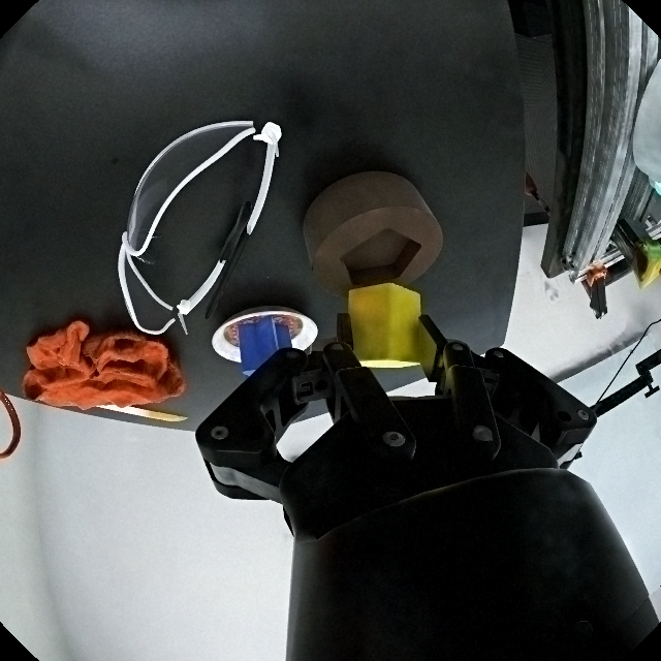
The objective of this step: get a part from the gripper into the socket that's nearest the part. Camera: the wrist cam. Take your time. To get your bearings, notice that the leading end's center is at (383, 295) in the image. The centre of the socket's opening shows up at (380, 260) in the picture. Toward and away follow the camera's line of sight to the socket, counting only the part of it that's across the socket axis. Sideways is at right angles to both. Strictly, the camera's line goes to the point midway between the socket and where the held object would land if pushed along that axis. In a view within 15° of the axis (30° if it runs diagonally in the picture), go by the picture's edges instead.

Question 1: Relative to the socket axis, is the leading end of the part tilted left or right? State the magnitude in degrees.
Right, 18.9 degrees
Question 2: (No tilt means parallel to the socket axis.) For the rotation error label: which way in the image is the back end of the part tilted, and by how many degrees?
Left, 18.9°
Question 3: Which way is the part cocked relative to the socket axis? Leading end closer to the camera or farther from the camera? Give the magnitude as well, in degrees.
Closer, 9.7 degrees
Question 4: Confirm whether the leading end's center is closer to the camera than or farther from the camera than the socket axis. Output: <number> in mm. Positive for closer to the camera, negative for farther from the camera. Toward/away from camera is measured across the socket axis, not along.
-19
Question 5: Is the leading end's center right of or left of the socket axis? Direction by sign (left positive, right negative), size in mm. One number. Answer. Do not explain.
6
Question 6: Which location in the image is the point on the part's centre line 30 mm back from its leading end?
(383, 347)
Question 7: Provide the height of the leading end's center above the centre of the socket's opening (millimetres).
10 mm
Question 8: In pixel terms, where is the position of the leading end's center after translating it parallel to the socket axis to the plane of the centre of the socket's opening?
(378, 281)
